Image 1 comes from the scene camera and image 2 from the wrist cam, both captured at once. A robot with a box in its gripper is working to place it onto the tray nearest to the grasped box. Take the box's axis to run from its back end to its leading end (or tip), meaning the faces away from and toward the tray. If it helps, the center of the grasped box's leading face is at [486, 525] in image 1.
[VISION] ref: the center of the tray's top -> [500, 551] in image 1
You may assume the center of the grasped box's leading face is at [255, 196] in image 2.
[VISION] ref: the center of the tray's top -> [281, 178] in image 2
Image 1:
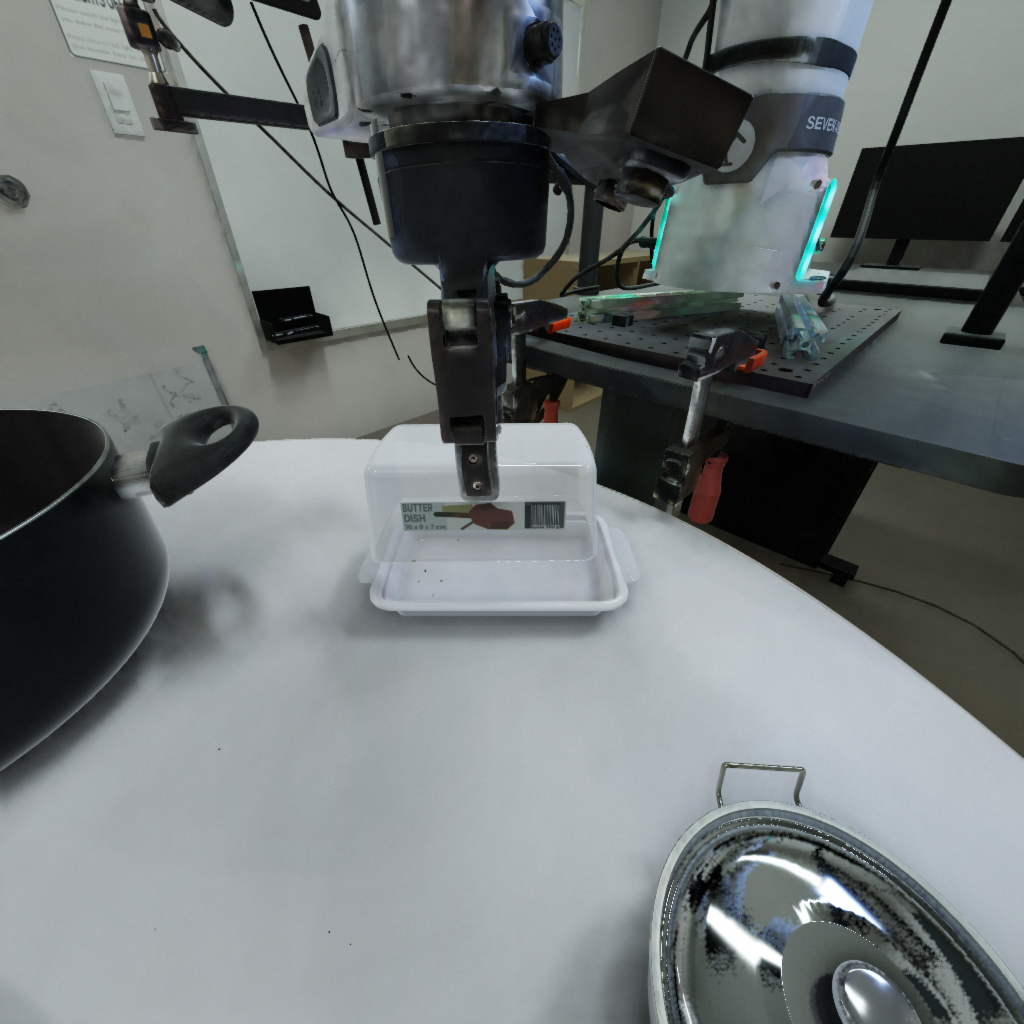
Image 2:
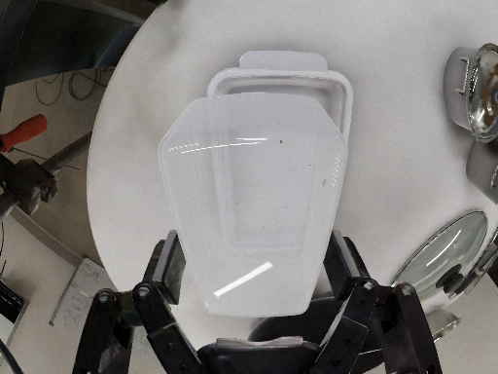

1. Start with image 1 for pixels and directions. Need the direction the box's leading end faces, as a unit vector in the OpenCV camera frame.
[0.01, 0.86, 0.51]

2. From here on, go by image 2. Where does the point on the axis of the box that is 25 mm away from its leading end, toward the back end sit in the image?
[255, 217]

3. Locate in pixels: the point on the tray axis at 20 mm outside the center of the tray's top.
[286, 192]

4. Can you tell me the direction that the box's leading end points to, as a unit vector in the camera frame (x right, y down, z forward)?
[0.03, -0.52, 0.86]

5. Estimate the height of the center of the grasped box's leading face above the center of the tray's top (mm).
7.5

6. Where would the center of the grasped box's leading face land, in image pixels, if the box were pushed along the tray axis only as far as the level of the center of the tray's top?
[254, 190]

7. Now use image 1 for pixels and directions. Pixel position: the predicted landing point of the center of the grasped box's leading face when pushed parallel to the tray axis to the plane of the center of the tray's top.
[486, 533]

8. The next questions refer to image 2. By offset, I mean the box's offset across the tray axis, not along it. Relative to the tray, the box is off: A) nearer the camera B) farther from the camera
B

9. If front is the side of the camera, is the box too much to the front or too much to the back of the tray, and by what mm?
Too much to the back, 5.8 mm.

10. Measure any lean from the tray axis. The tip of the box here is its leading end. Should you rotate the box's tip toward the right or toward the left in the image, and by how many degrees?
Toward the left, 4°

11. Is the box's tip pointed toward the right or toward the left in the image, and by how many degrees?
Toward the right, 4°

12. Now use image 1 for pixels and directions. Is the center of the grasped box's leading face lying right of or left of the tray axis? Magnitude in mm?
9.0 mm left

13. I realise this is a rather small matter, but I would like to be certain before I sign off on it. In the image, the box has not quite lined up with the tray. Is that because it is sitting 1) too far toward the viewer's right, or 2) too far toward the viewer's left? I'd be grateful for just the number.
2
